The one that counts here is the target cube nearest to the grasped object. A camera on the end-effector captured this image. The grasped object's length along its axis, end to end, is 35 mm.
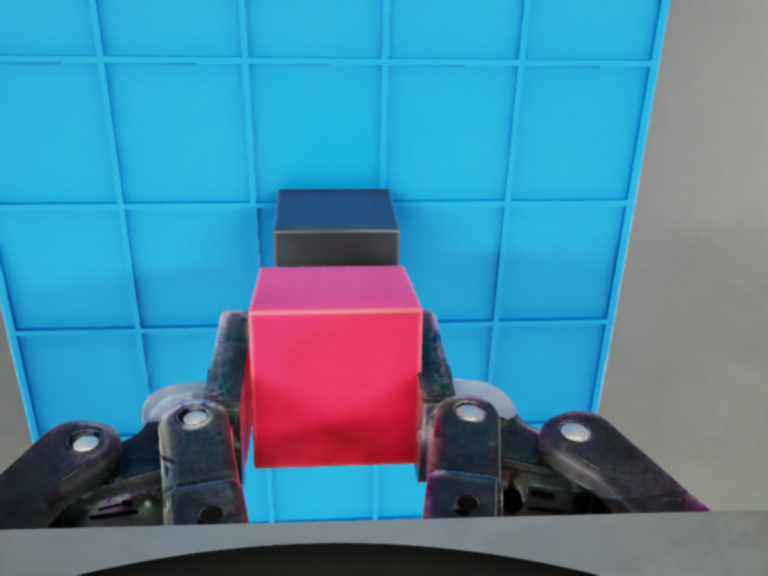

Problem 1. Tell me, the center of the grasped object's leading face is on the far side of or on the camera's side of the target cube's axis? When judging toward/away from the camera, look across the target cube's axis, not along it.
Camera's side
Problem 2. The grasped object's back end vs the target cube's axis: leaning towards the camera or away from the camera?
Towards
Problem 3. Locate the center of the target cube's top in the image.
[337, 287]
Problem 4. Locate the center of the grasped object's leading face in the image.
[333, 333]
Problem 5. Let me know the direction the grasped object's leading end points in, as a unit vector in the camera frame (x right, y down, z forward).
[-0.09, -0.28, 0.96]
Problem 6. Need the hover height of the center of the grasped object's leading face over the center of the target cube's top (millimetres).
29.6 mm
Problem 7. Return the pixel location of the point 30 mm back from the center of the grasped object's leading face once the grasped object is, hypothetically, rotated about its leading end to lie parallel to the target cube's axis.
[336, 403]
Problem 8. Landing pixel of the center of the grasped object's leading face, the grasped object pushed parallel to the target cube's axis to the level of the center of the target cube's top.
[331, 281]
